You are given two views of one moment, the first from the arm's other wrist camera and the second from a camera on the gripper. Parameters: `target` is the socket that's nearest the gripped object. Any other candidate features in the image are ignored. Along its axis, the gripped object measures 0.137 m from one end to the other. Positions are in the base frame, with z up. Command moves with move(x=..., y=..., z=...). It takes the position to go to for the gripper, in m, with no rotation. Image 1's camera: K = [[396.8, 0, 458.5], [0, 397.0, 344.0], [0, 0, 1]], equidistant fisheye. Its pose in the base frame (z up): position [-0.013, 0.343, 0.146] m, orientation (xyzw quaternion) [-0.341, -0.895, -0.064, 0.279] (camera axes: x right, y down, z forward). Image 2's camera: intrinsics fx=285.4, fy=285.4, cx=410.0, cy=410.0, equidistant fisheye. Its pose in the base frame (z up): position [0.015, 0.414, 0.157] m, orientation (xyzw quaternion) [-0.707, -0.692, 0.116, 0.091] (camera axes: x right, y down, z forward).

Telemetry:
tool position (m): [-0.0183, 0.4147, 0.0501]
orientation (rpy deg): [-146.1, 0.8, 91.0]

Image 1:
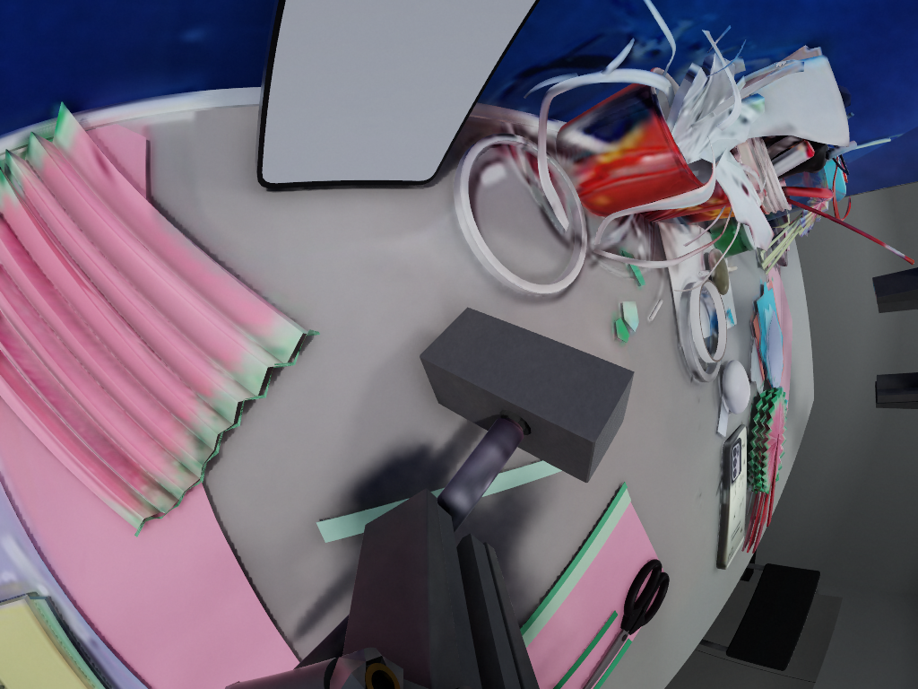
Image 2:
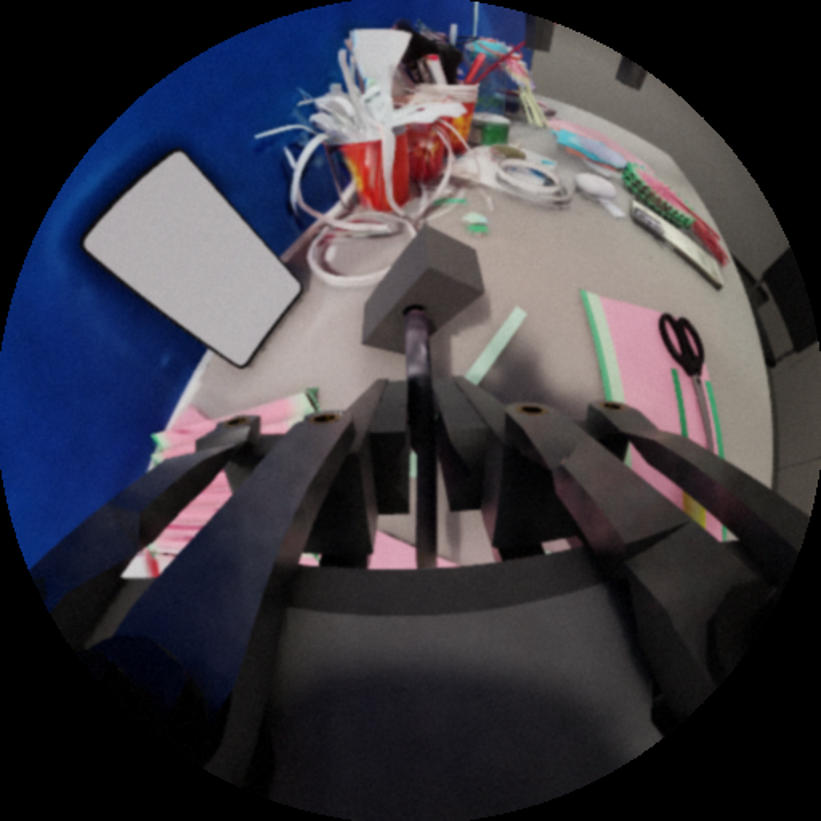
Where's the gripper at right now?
[-0.0183, 0.4147, 0.0501]
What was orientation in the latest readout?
[-146.1, 0.8, 91.0]
